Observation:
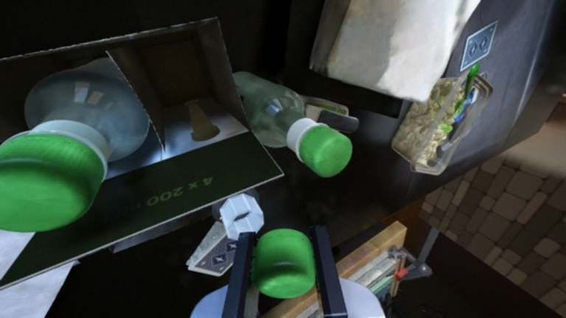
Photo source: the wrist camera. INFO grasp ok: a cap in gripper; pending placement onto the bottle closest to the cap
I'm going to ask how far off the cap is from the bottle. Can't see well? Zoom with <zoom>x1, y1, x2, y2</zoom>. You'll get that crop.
<zoom>210, 160, 340, 290</zoom>
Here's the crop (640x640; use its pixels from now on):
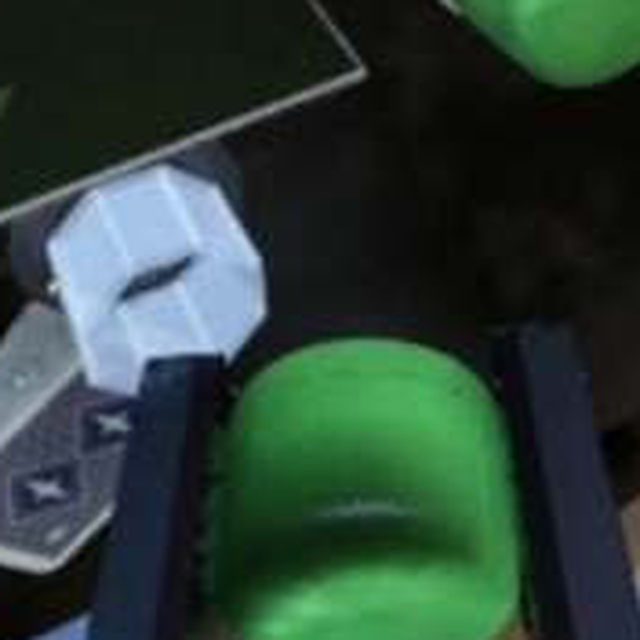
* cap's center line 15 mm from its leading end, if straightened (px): (445, 566)
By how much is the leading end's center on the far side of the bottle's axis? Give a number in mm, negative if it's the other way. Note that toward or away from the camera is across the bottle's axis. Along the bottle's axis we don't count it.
7.5
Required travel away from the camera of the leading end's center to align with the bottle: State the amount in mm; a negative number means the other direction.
-7.5
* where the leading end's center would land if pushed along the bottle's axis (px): (293, 308)
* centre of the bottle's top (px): (177, 322)
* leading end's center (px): (364, 428)
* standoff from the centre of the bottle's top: 16.8 mm
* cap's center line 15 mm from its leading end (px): (367, 586)
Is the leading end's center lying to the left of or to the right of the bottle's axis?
right
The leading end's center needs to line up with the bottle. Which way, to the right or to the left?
left
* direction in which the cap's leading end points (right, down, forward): [-0.01, -0.51, 0.86]
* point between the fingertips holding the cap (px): (365, 405)
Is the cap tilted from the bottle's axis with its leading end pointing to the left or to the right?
right
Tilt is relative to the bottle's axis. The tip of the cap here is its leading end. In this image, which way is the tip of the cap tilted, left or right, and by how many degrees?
Right, 25.3 degrees
